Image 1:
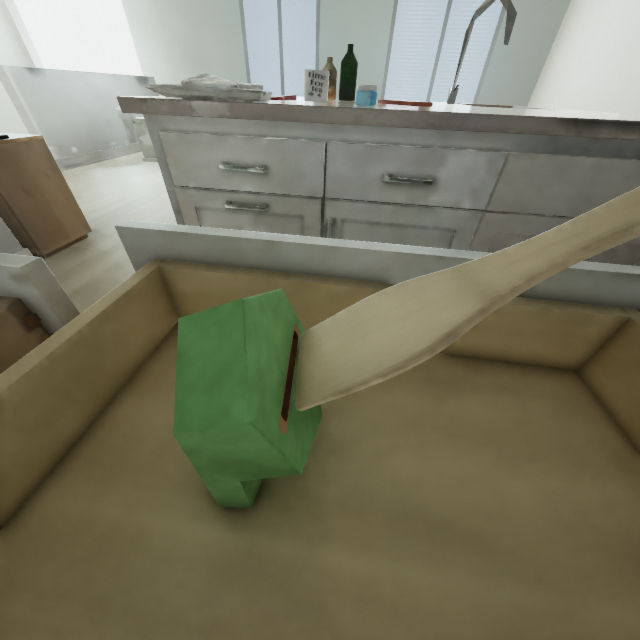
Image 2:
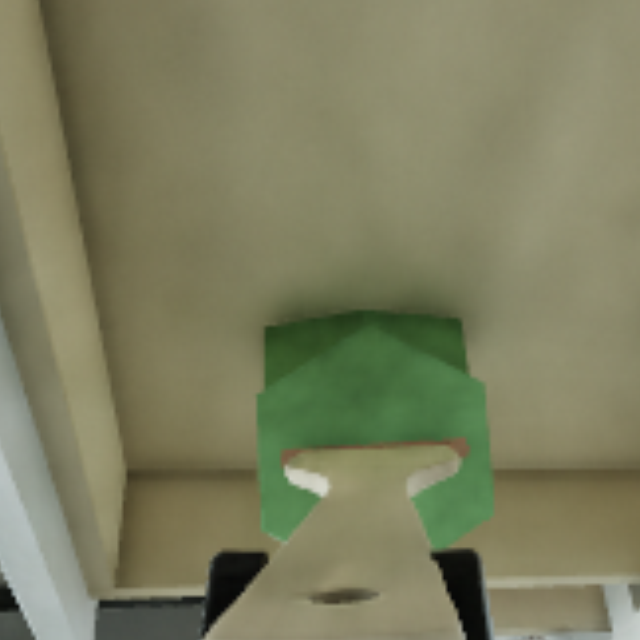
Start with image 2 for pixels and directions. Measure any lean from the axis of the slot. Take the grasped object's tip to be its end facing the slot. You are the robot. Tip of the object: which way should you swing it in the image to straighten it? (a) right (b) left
b
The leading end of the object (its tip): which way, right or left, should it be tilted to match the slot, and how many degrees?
Left, 2.5°
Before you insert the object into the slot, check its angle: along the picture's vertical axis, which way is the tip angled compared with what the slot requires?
Up
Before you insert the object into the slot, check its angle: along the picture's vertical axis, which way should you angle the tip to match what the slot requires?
Down
